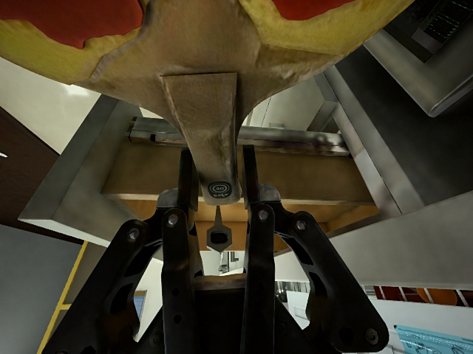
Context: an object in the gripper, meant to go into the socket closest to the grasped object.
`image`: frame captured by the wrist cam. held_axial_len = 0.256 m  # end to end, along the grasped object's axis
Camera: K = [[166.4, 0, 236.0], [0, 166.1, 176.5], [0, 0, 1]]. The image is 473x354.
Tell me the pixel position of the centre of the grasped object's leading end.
[222, 193]

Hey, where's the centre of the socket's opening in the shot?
[219, 236]

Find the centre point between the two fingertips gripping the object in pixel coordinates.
[219, 152]

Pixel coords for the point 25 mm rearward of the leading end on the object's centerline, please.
[220, 178]

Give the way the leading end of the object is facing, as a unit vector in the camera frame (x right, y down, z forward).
[-0.01, 0.52, 0.86]

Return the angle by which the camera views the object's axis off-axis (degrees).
26

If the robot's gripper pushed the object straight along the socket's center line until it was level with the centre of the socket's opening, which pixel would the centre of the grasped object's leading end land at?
[218, 239]

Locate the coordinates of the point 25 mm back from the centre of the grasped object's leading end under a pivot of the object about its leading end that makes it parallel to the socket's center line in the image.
[223, 178]

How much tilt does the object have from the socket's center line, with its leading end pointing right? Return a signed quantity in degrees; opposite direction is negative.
6

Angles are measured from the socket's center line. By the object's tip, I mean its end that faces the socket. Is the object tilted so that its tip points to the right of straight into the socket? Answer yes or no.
yes

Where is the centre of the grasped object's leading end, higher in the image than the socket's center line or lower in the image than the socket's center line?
Lower

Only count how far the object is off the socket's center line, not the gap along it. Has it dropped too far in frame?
Yes

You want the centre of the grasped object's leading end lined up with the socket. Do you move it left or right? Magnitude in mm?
1 mm right
